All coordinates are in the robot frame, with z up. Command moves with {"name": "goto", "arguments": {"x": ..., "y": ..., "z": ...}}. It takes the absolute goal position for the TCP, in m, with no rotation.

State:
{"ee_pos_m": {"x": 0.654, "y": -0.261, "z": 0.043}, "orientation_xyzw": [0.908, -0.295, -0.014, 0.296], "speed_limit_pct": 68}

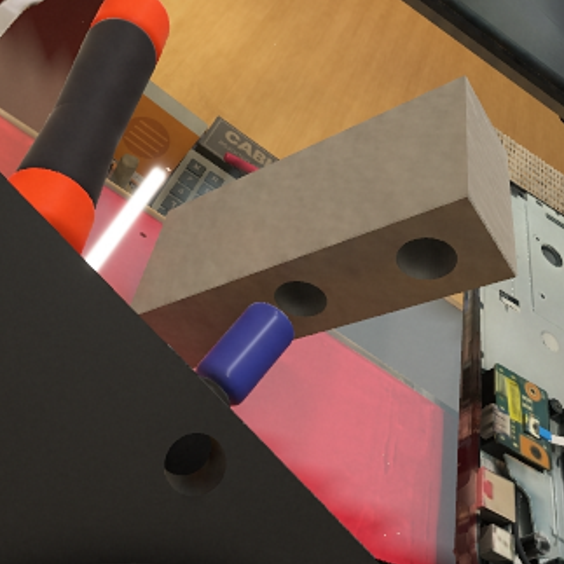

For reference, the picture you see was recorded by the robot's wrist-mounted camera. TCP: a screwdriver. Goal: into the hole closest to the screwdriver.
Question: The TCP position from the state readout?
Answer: {"x": 0.654, "y": -0.261, "z": 0.043}
